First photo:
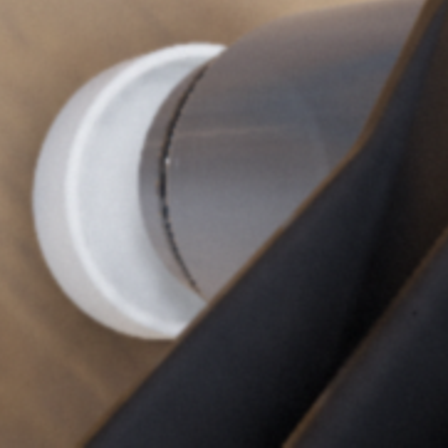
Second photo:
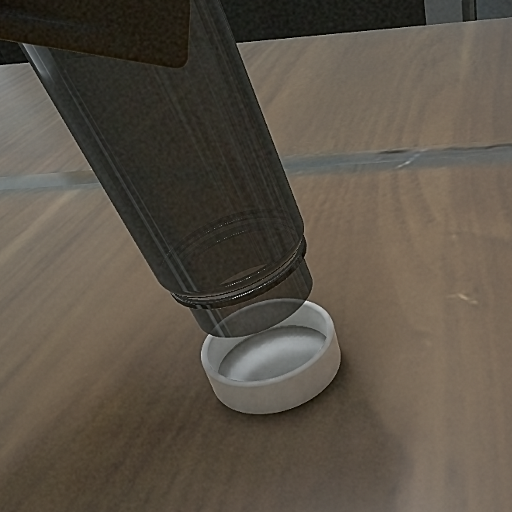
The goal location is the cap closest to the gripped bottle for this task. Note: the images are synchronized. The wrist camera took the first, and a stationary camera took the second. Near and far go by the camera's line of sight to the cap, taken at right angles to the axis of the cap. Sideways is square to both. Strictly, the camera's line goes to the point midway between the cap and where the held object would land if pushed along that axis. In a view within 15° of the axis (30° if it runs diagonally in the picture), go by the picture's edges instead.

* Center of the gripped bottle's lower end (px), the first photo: (262, 176)
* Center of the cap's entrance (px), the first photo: (207, 186)
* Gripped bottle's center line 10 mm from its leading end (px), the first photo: (301, 176)
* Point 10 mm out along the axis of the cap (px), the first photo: (247, 180)
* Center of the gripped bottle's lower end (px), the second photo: (255, 297)
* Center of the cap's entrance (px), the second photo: (267, 337)
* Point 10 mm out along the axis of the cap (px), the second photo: (257, 307)
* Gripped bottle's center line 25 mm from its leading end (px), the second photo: (213, 211)
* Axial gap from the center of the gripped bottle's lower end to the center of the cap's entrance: 13.2 mm
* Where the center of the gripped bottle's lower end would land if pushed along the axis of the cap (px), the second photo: (268, 337)
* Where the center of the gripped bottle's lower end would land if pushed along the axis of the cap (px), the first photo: (209, 185)

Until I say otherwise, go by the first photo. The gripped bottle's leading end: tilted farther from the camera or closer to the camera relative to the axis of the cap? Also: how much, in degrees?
4° farther

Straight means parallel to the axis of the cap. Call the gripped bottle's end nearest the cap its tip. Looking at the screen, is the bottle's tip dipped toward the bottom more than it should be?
No

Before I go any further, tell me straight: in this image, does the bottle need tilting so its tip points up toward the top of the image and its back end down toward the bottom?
No

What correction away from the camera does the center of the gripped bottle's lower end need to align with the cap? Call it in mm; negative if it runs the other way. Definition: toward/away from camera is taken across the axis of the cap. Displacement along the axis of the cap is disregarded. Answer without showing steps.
-0.3

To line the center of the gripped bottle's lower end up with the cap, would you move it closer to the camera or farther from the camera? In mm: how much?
0.3 mm closer
